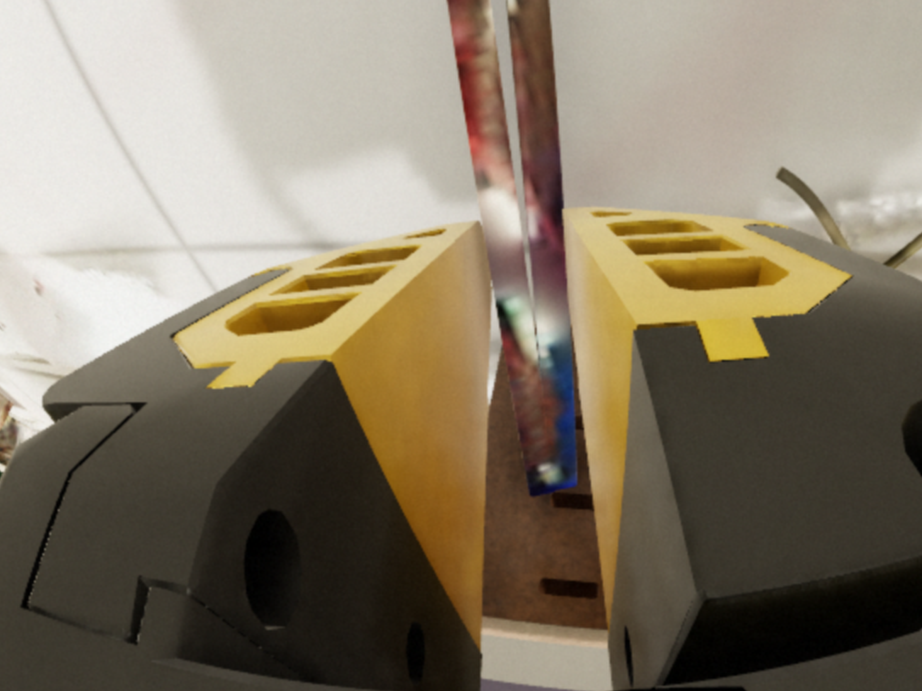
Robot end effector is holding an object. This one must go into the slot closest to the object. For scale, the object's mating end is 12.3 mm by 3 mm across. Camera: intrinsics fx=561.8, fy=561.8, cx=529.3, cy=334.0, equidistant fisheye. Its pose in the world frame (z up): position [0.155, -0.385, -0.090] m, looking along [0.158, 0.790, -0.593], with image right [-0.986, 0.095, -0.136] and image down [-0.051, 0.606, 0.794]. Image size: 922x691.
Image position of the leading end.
(552, 487)
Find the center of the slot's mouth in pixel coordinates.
(579, 501)
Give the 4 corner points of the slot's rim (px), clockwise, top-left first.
(551, 491), (607, 496), (606, 511), (549, 506)
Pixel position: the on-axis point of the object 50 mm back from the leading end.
(531, 293)
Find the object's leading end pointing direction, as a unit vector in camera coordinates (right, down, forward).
[0.10, 0.83, 0.55]
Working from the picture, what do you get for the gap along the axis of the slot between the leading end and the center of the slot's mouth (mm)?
4.7 mm
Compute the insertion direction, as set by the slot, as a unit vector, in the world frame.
[0.00, 1.00, 0.00]
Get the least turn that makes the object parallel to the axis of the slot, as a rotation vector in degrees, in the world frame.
[-19, 0, -3]
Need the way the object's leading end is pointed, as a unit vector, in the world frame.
[-0.05, 0.95, 0.32]
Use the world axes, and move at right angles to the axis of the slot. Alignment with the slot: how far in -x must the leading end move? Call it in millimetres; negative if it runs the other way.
5.9
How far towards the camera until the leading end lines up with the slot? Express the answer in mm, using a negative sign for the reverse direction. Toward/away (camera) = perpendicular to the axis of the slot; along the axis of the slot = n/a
2.2
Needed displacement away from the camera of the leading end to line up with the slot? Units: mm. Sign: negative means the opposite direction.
-2.2
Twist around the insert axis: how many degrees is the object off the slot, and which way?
19°, counterclockwise
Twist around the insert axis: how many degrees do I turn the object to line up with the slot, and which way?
19°, clockwise
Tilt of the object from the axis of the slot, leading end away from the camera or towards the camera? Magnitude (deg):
Towards, 19°
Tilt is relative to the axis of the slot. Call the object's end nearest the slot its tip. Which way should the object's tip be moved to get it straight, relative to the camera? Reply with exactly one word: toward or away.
away
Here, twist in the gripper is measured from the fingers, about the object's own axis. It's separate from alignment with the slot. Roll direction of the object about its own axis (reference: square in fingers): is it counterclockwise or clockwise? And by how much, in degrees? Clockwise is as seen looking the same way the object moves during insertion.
Counterclockwise, 10°
